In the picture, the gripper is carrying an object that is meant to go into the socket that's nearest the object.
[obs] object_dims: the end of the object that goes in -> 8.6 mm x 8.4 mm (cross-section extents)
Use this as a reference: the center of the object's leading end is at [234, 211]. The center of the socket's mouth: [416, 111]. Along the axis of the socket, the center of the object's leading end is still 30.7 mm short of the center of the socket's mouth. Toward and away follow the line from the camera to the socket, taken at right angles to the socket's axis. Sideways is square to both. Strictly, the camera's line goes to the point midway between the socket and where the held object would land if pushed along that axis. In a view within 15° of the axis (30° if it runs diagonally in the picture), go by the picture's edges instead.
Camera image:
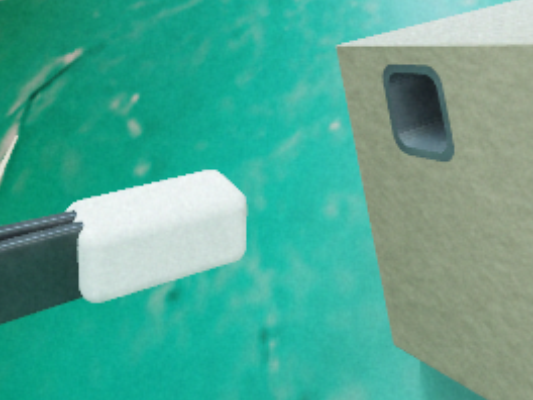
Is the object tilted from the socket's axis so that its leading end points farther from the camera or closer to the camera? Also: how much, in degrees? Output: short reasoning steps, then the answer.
If it were straight, the object would be seen about 69° from end-on
It's seen about 65° from end-on
Its rear end leans 69 - 65 = 4° closer to the camera, so its leading end points farther from the camera
Answer: 4° farther
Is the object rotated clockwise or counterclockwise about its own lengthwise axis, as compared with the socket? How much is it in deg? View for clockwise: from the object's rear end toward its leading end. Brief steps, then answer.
Across its leading end, its midline runs from [233, 244] to [234, 177]
Matched to the socket, that would run from [238, 248] to [229, 174]
So it's rolled about 17° clockwise
Answer: 17° clockwise
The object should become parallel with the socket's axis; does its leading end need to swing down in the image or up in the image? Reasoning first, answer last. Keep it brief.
Leading end at [234, 211]
20 mm back along its center line: [62, 257]
If it were straight, that would be at [62, 269]
The difference has a component of 11.4 px up in the image
At about 10.11 px/mm, that's 11.4 / 10.11 = 1.1 mm
Its rear end leans asin(1.1 / 20) = 3° that way, so its leading end points down in the image
Answer: up
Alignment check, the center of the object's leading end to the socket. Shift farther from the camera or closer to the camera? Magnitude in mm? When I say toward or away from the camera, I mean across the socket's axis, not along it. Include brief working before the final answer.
Leading end at [234, 211], socket at [416, 111]
Gap along the axis ≈ 30.7 mm
Pushed straight in, it lands at [440, 141]
Its miss has a component of 11.8 px closer to the camera
Scale that way ≈ 4.49 px/mm
Offset = 11.8 / 4.49 = 2.6 mm
Answer: 2.6 mm farther
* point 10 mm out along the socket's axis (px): [356, 130]
